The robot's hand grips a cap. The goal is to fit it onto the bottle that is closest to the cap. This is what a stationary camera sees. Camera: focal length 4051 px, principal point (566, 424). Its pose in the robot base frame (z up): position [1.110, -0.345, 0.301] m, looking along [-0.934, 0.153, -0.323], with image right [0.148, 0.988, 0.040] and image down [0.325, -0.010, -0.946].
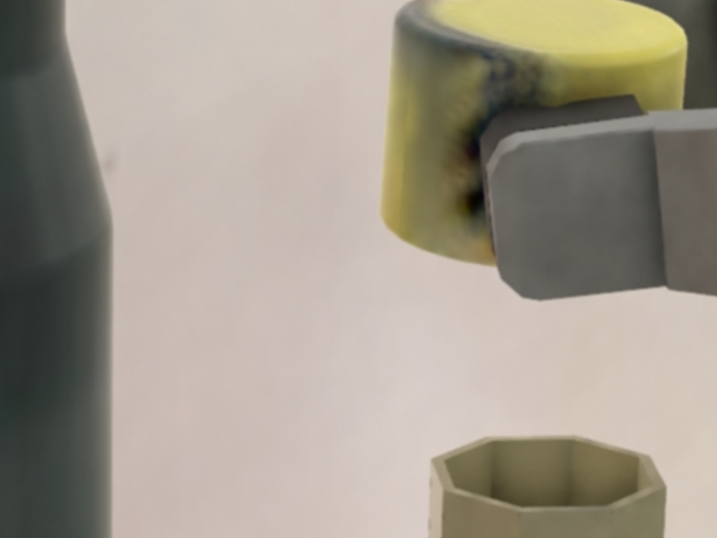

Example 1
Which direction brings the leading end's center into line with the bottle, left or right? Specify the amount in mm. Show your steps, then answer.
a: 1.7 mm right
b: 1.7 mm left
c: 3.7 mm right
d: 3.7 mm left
Leading end at (525, 230), bottle at (547, 472)
Gap along the axis ≈ 29.7 mm
Pushed straight on, it lands at (515, 473)
Its miss has a component of 31.5 px left
Scale that way ≈ 8.5 px/mm
Offset = 31.5 / 8.5 = 3.7 mm
So: c
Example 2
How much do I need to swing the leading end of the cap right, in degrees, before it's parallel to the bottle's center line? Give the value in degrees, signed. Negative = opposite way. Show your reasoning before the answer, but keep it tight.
Leading end at (525, 230)
20 mm back along its center line: (537, 61)
If it were straight, that would be at (531, 61)
The difference has a component of 5.9 px right
At about 8.81 px/mm, that's 5.9 / 8.81 = 0.7 mm
Its tail end leans asin(0.7 / 20) = 2° that way, so its leading end points left
So: 2
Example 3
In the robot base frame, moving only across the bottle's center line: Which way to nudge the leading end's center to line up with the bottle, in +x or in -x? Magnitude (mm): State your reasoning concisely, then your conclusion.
Move right ≈ 3.7 mm, along [0.15, 0.99, 0.00]
Move away from the camera ≈ 0.7 mm, along [-0.99, 0.15, 0.00]
x: 3.7 × 0.15 + 0.7 × -0.99 = -0.1 mm
So: 0.1 mm -x
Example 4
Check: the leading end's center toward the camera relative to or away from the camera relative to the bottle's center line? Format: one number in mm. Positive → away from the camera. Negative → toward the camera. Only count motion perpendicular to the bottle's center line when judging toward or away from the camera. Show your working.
Leading end at (525, 230), bottle at (547, 472)
Gap along the axis ≈ 29.7 mm
Pushed straight on, it lands at (515, 473)
Its miss has a component of 2.1 px toward the camera
Scale that way ≈ 2.85 px/mm
Offset = 2.1 / 2.85 = 0.7 mm
So: -0.7
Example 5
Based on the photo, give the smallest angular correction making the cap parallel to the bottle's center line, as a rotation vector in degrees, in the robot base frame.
[2, -1, 0]
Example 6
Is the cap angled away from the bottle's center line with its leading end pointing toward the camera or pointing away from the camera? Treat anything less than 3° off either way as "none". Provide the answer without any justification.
none
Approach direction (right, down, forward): [-0.04, 0.95, 0.32]
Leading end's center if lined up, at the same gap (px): (557, 229)
